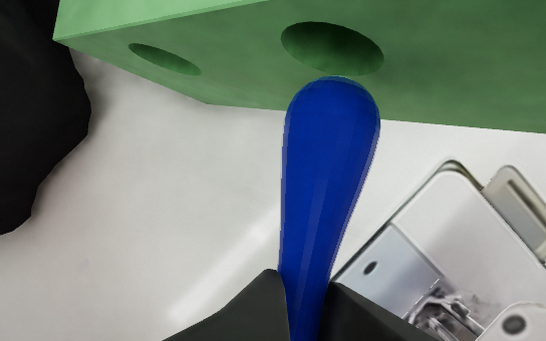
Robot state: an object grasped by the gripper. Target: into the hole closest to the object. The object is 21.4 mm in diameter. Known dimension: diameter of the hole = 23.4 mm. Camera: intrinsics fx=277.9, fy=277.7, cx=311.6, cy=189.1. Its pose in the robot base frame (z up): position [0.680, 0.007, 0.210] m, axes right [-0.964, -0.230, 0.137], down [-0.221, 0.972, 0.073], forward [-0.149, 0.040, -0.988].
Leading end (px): (341, 81)
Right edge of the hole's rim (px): (382, 65)
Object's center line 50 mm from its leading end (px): (296, 302)
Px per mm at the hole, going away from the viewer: 2.0
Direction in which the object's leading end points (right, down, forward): [0.20, -0.98, 0.05]
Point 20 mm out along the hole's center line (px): (311, 140)
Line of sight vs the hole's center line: 66°
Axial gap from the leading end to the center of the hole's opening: 5.6 mm
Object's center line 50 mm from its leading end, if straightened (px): (290, 293)
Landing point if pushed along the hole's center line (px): (347, 56)

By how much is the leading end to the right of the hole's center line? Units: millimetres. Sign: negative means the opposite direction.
+3.5

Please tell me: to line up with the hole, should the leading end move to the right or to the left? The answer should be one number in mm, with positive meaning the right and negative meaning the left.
-3.5

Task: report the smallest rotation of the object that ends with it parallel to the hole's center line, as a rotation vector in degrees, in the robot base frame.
[-6, 0, -1]

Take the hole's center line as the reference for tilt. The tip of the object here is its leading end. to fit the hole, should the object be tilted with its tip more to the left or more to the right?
right

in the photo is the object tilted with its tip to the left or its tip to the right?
left

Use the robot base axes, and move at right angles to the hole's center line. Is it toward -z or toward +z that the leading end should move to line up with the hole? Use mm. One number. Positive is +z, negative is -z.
-0.6

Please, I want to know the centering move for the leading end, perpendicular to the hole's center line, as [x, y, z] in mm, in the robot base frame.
[3.5, 0.0, -0.6]
